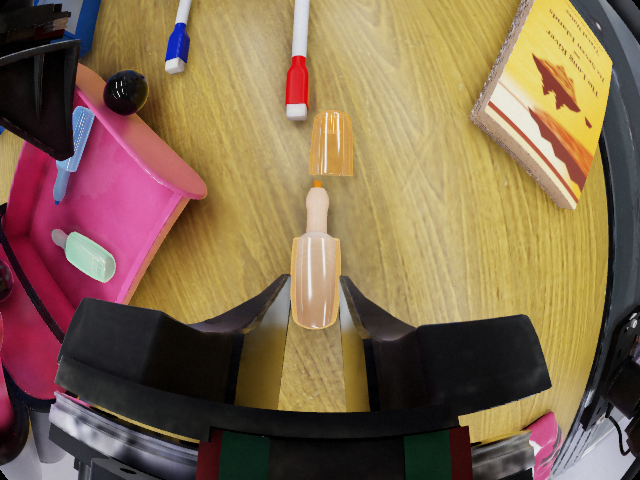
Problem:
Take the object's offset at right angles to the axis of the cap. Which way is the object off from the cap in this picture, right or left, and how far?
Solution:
Left, 7.1 mm
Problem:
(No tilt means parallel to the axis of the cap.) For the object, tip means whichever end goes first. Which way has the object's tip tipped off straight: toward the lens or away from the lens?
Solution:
Away from the lens, by 17°.
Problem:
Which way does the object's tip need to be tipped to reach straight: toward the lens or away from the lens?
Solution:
Toward the lens, by 17°.
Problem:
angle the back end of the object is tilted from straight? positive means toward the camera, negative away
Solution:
+17°
